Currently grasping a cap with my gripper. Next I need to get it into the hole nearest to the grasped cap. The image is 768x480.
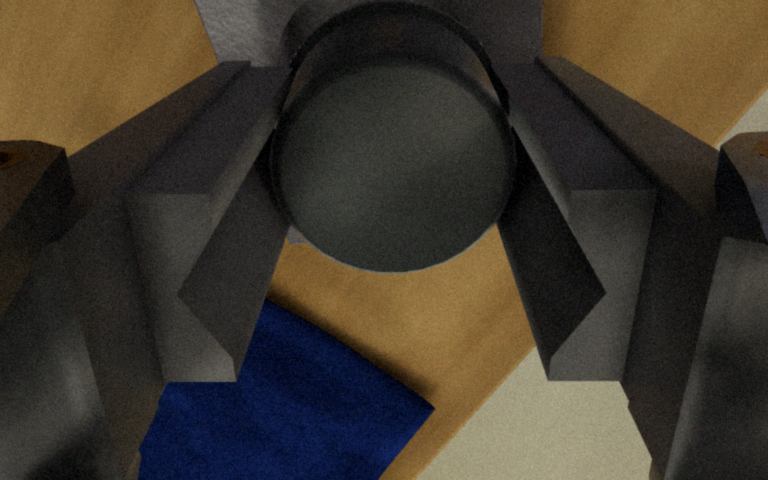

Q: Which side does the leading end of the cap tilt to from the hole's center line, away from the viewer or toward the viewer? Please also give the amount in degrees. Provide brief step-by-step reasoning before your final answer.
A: If it were straight, the cap would be seen about 30° from end-on
It's seen about 20° from end-on
Its tail end leans 30 - 20 = 10° toward the viewer, so its leading end points away from the viewer
Answer: 10 deg away
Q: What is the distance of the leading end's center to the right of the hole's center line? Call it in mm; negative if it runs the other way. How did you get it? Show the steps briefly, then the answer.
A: Leading end at (391, 113), hole at (375, 79)
Gap along the axis ≈ 15.8 mm
Pushed straight in, it lands at (394, 71)
Its miss has a component of 17.7 px to the right
Scale that way ≈ 5.17 px/mm
Offset = 17.7 / 5.17 = 3.4 mm
Answer: +3.4
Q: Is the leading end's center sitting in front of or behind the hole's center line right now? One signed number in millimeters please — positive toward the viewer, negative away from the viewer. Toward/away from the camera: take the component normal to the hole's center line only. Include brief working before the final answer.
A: Leading end at (391, 113), hole at (375, 79)
Gap along the axis ≈ 15.8 mm
Pushed straight in, it lands at (394, 71)
Its miss has a component of 10.3 px toward the viewer
Scale that way ≈ 4.75 px/mm
Offset = 10.3 / 4.75 = 2.2 mm
Answer: +2.2
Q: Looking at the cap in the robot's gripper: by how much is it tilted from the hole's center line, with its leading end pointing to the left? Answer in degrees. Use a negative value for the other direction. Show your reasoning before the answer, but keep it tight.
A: Leading end at (391, 113)
20 mm back along its center line: (392, 161)
If it were straight, that would be at (386, 181)
The difference has a component of 4.2 px to the right
At about 6.71 px/mm, that's 4.2 / 6.71 = 0.6 mm
Its tail end leans asin(0.6 / 20) = 2° that way, so its leading end points to the left
Answer: +2
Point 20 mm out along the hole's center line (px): (369, 134)
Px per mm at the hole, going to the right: 5.1
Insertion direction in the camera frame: [0.04, -0.66, 0.75]
